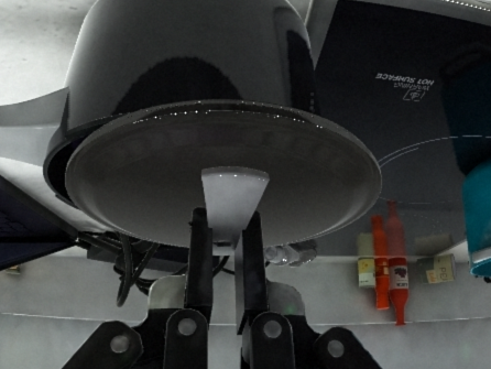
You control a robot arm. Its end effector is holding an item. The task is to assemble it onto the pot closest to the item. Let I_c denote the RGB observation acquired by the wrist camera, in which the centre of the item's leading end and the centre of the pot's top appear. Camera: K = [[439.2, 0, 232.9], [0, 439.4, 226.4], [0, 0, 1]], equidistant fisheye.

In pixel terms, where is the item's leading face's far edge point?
(216, 238)

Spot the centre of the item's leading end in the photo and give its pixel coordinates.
(223, 190)

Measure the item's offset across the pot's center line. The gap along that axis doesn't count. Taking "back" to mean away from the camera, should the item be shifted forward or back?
back

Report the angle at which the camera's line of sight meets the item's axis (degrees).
65°

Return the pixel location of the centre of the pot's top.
(184, 191)

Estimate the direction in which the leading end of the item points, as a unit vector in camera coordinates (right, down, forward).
[0.00, -0.94, 0.35]

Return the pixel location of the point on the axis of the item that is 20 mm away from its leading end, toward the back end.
(222, 242)

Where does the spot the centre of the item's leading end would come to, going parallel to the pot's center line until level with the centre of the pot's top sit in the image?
(223, 178)

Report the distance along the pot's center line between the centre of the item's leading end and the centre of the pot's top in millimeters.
5 mm

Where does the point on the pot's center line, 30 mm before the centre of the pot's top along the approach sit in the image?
(181, 265)

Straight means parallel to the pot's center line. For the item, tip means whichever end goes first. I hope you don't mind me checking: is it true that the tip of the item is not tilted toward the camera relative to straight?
Yes

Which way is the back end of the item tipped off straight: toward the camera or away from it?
The back end is tipped toward the camera.
